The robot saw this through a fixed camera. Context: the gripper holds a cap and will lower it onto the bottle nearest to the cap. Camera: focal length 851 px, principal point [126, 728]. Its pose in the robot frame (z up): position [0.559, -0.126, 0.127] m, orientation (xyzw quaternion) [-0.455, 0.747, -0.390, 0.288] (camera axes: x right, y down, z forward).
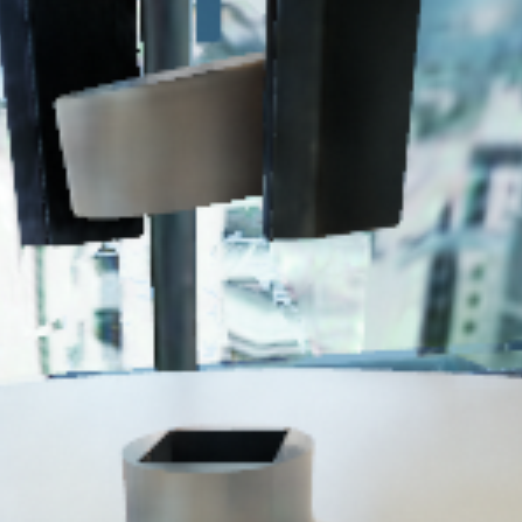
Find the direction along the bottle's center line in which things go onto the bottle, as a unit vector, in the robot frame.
[0.00, 0.00, -1.00]
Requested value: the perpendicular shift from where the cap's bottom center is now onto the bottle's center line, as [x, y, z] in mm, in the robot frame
[0.5, -0.1, 0.0]
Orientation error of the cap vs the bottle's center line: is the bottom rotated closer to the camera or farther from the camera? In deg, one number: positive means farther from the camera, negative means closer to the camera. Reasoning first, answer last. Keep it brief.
If it were straight, the cap would be seen about 90° from end-on
It's seen about 83° from end-on
Its tail end leans 90 - 83 = 7° closer to the camera, so its bottom points farther from the camera
=> 7
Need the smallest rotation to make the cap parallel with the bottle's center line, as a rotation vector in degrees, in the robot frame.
[7, 4, 0]
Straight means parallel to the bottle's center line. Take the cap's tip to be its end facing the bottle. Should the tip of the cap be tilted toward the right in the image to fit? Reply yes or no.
no
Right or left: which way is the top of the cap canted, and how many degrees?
Left, 5 degrees
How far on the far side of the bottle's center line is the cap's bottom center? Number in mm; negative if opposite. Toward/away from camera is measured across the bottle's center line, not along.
-0.5
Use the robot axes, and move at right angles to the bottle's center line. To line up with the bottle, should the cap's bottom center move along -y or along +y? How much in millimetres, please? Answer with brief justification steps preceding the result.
Move right ≈ -0.1 mm, along [-0.50, -0.87, 0.00]
Move farther from the camera ≈ 0.5 mm, along [0.87, -0.50, 0.00]
y: -0.1 × -0.87 + 0.5 × -0.5 = -0.2 mm
=> 0.2 mm -y
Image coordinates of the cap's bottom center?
[212, 183]
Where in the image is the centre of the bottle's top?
[216, 445]
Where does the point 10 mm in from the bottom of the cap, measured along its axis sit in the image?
[204, 94]
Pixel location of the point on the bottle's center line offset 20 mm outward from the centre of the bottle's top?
[213, 307]
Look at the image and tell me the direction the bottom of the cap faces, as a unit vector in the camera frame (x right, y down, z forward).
[0.16, 0.77, 0.61]
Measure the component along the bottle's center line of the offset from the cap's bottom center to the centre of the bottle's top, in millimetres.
35.6
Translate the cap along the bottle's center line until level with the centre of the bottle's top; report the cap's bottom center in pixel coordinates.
[217, 445]
